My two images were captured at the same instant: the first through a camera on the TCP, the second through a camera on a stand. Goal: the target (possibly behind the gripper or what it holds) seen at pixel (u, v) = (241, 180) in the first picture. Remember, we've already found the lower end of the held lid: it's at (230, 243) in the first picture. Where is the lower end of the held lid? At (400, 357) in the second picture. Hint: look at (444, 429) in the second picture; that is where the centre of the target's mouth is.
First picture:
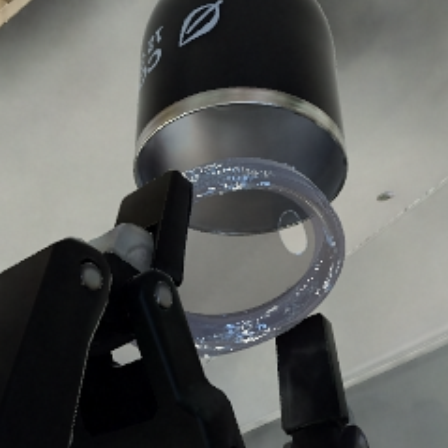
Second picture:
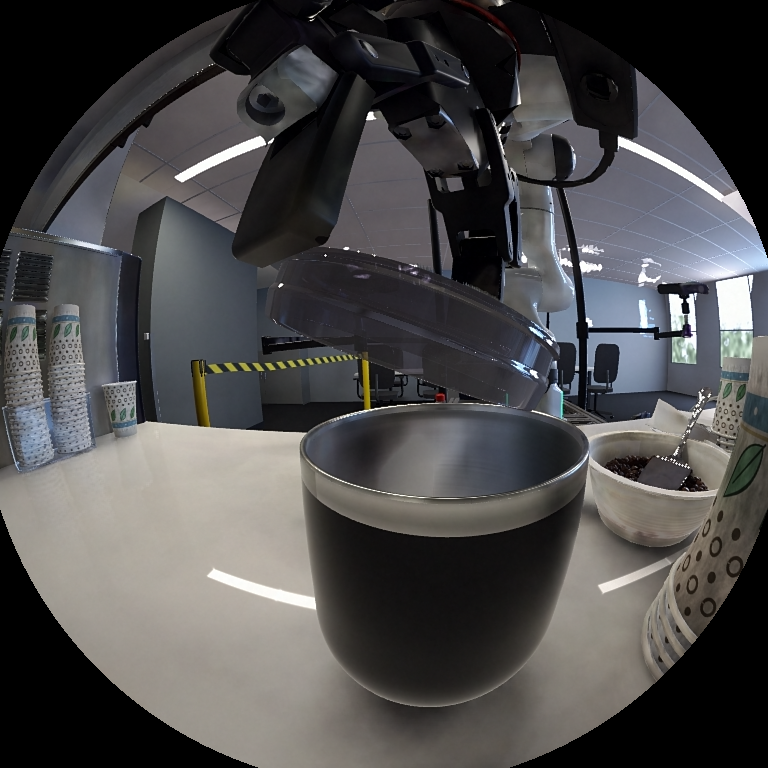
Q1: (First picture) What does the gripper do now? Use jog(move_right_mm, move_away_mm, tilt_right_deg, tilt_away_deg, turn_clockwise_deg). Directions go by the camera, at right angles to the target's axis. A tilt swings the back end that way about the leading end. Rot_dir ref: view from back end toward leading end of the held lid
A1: jog(4.3, -10.9, -11, 19, 0)
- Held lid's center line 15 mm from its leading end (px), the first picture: (239, 272)
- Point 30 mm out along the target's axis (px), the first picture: (243, 252)
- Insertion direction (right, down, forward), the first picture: [-0.03, -0.76, 0.65]
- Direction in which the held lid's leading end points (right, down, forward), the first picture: [-0.22, -0.49, 0.84]
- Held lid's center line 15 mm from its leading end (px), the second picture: (419, 304)
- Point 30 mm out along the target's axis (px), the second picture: (442, 320)
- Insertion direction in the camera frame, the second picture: [0.04, 0.99, 0.11]
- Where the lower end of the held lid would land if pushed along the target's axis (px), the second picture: (403, 431)
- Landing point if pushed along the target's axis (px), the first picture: (230, 197)

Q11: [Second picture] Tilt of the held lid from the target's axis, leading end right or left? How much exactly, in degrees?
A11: Left, 22 degrees

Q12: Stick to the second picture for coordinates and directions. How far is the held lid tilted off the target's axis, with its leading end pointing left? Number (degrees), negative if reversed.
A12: 22
